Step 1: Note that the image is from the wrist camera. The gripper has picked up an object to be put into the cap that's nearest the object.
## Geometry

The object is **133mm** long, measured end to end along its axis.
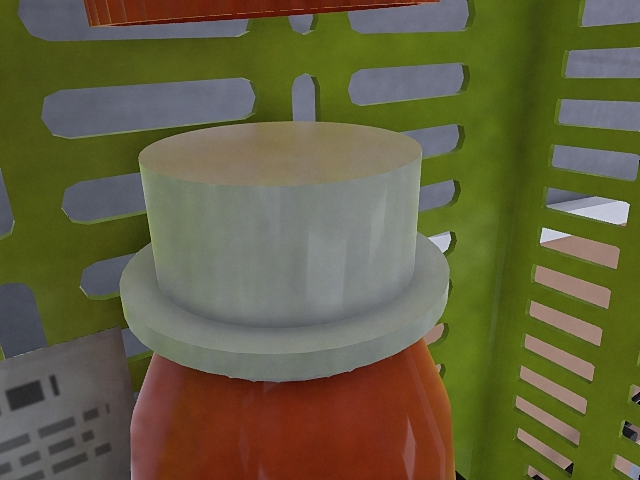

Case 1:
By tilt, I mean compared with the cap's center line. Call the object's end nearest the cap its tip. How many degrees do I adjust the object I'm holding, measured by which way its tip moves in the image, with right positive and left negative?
-3°

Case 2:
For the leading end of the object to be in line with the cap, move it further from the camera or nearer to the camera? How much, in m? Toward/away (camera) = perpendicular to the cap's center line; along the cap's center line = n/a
Unclear from this view: somewhere between 0.0120 m nearer and 0.0180 m further. A closer look or another angle would help.

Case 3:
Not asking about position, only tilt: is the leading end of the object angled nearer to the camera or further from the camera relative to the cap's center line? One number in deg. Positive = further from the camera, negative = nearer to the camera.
0
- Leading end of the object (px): [282, 145]
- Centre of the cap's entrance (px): [268, 15]
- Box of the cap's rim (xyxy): [108, 3, 420, 26]
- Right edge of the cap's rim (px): [417, 4]
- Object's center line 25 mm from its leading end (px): [289, 318]
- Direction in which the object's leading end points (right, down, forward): [-0.01, -0.92, -0.39]
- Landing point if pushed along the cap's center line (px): [269, 14]
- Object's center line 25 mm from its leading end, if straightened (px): [299, 318]
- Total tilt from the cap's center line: 3 degrees
